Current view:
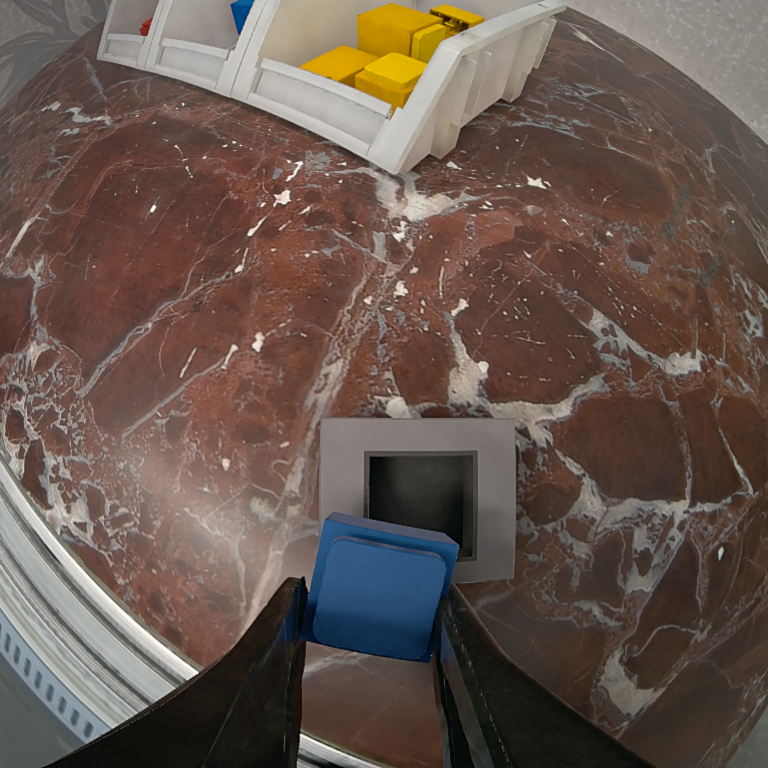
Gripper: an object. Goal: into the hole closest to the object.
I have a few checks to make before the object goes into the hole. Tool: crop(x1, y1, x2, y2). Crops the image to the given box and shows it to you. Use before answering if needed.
crop(180, 370, 570, 760)
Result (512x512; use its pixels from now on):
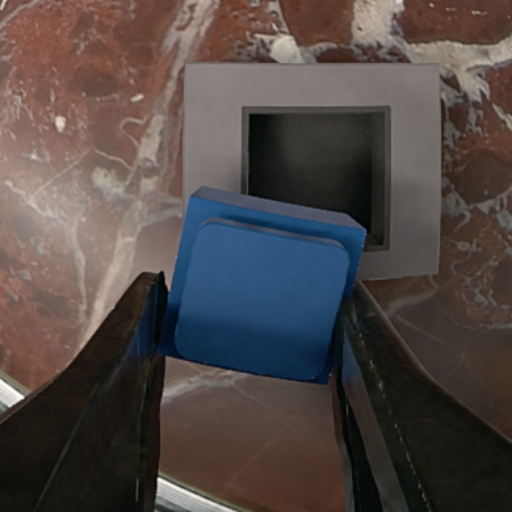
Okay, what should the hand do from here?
Twist the object 11 degrees counterclockwise, as seen from its rear end. Move the object 13.9 mm right and 18.3 mm up in the image. Then push it straight in.
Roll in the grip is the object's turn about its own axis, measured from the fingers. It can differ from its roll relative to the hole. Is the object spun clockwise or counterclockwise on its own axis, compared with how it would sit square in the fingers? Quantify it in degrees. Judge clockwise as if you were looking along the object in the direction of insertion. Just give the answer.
12 degrees clockwise
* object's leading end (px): (259, 270)
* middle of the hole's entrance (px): (317, 181)
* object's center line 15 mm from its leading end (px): (260, 291)
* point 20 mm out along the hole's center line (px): (329, 192)
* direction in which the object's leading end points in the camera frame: [-0.03, 0.24, 0.97]
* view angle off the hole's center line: 9 degrees
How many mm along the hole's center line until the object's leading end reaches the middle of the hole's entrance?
Unclear from nearly end-on: probably 11 to 24 mm. A side view would settle it.
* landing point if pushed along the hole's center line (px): (258, 255)
